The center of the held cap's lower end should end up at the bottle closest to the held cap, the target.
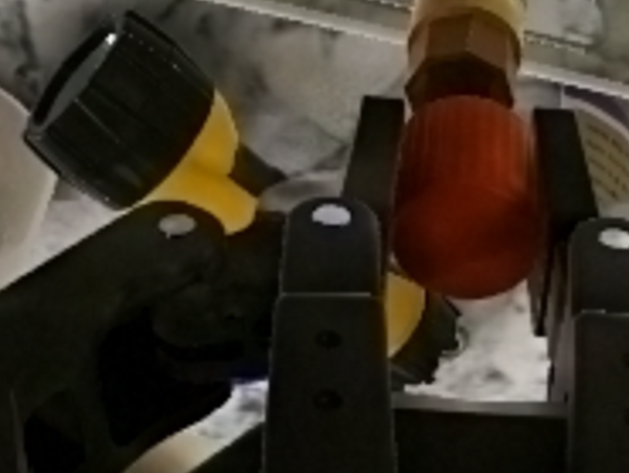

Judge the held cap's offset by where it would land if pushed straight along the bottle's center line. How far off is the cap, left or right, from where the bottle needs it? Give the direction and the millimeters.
2.3 mm right

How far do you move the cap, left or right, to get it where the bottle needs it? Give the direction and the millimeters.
2.3 mm left

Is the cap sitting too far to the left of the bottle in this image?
No

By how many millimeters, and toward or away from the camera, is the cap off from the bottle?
2.9 mm away from the camera.

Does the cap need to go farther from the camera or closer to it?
Closer to the camera, by 2.9 mm.

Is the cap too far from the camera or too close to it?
Too far from the camera, by 2.9 mm.

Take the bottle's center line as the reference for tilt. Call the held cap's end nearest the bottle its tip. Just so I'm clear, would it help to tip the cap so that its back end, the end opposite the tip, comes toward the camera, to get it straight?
No

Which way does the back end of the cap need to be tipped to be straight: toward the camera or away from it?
The back end needs to be tipped away from the camera.
